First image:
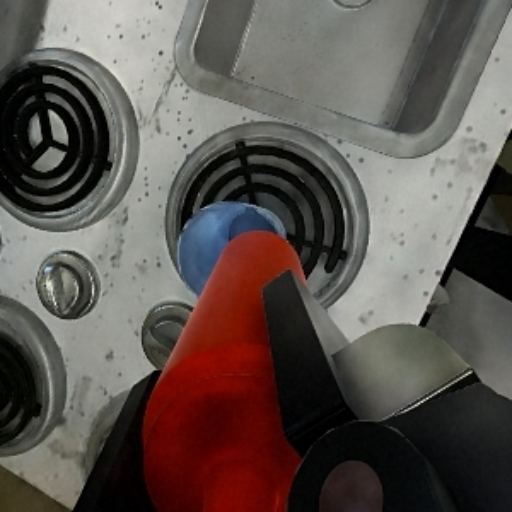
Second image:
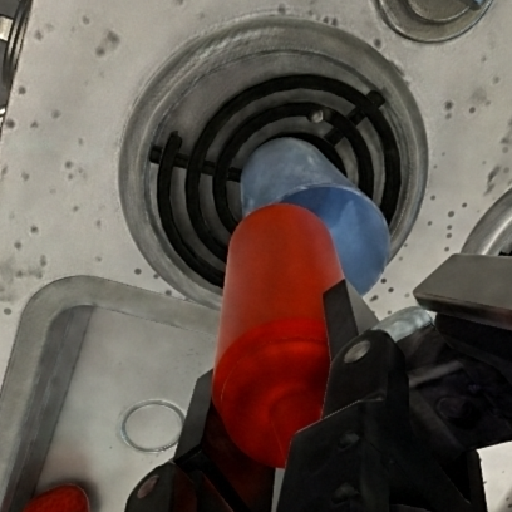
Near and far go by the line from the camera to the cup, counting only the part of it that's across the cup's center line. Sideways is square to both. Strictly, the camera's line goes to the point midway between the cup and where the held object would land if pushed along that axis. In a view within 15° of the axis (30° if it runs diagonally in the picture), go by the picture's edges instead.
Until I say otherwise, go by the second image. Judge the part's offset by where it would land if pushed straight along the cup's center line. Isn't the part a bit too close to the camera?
Yes
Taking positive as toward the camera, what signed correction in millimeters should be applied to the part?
-8 mm
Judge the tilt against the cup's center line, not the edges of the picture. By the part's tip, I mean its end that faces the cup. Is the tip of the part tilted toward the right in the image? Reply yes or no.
yes
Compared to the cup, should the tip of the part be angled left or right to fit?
Left.
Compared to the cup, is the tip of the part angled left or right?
Right.
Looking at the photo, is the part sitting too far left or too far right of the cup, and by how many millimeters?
Too far left, 11 mm
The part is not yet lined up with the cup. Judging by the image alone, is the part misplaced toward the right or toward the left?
Toward the left
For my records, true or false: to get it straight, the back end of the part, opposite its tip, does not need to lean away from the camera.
False
